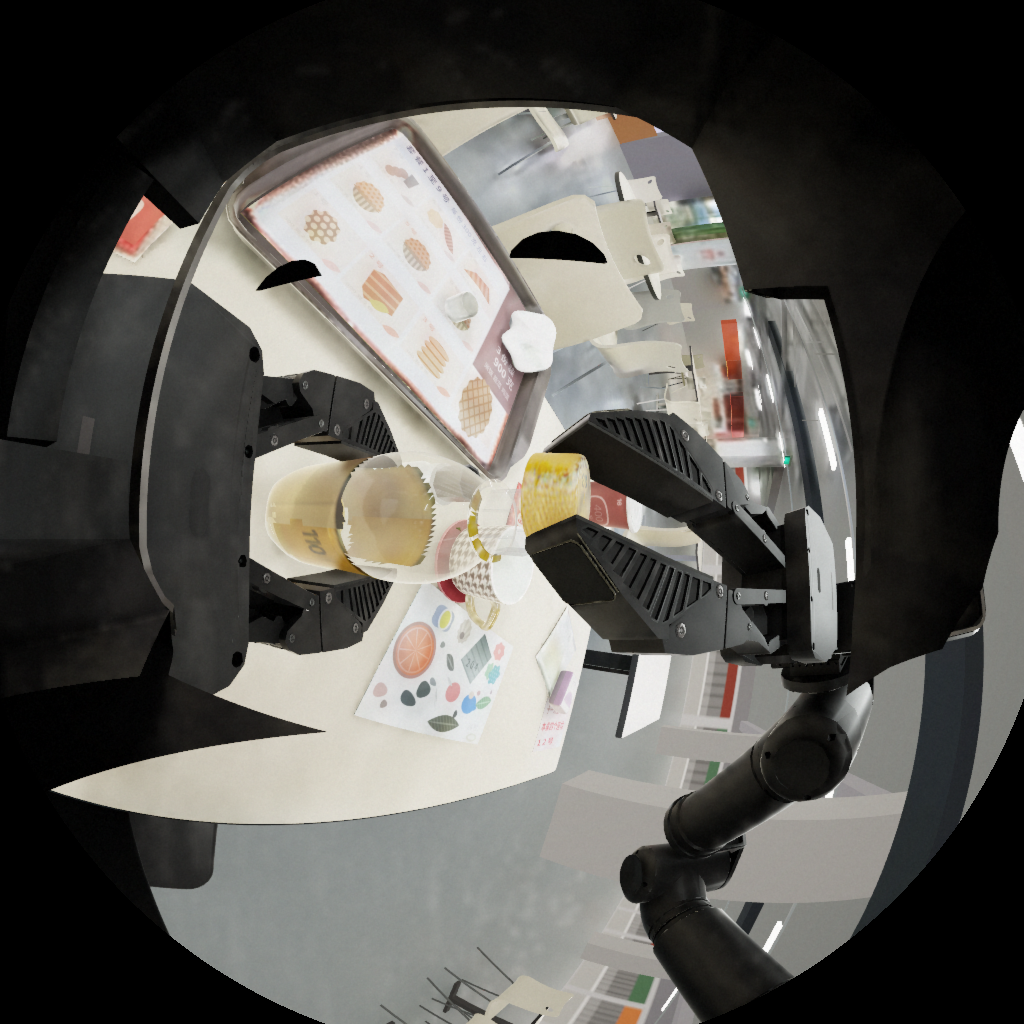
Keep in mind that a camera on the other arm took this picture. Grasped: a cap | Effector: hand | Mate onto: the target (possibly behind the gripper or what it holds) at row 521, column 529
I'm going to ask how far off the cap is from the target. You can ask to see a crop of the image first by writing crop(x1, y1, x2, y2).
crop(410, 370, 630, 590)
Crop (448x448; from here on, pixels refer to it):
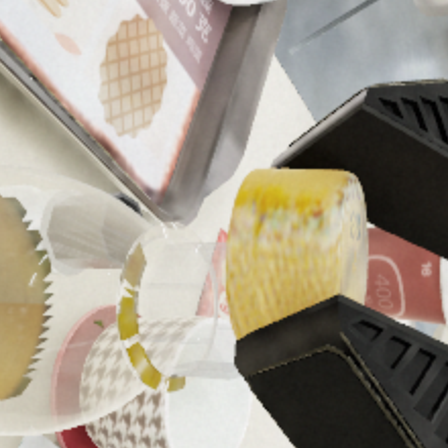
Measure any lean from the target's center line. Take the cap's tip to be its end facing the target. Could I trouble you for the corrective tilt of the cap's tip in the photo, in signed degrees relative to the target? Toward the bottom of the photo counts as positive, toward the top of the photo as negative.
+2°
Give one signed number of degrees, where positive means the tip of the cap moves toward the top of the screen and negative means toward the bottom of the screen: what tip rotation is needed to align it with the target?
-2
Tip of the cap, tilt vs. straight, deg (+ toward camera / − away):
12°
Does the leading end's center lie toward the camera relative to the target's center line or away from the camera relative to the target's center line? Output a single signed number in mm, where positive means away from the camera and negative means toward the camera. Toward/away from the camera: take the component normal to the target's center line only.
-6
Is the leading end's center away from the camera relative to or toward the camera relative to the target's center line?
toward
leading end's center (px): [255, 261]
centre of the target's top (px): [243, 309]
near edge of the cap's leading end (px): [224, 257]
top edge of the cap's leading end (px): [259, 169]
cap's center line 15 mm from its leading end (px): [344, 264]
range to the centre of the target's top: 13.5 cm
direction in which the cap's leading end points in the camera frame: [-0.94, -0.05, 0.35]
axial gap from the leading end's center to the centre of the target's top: 6 mm
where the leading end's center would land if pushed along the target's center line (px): [226, 261]
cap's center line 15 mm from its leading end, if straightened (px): [338, 261]
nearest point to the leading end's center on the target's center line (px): [271, 310]
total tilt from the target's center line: 12°
